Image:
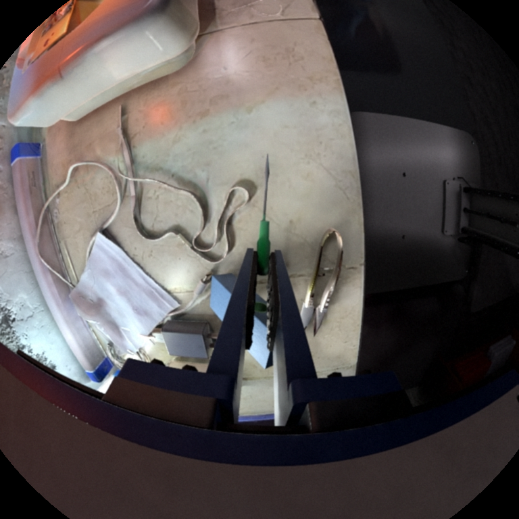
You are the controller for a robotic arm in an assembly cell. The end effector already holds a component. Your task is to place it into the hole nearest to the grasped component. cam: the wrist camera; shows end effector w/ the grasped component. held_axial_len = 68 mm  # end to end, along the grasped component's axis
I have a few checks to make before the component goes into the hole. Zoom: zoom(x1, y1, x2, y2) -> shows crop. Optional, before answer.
zoom(200, 210, 340, 350)
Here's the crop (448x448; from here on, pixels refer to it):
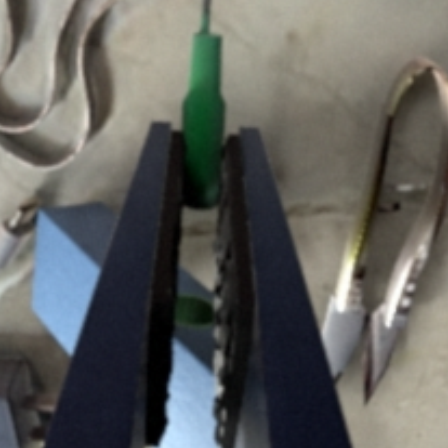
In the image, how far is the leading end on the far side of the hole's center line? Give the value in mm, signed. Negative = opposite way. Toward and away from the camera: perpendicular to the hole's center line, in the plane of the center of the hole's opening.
-5.8
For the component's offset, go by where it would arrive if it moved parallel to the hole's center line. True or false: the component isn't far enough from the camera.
True
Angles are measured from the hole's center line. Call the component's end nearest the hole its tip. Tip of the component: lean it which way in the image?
Left
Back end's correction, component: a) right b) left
a
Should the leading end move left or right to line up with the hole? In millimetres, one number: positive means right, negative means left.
2.1
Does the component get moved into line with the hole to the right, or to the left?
right
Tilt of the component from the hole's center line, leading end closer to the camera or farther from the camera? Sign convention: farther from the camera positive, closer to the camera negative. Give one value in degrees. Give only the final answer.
-0.8
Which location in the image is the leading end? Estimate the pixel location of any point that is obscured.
[199, 204]
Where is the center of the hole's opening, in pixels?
[191, 310]
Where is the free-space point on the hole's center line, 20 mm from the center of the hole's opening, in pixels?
[207, 223]
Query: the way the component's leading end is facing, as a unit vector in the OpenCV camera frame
[-0.04, 0.95, 0.31]
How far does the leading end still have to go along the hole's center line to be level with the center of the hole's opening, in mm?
26.0 mm
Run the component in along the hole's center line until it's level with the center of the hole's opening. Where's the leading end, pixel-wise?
[178, 323]
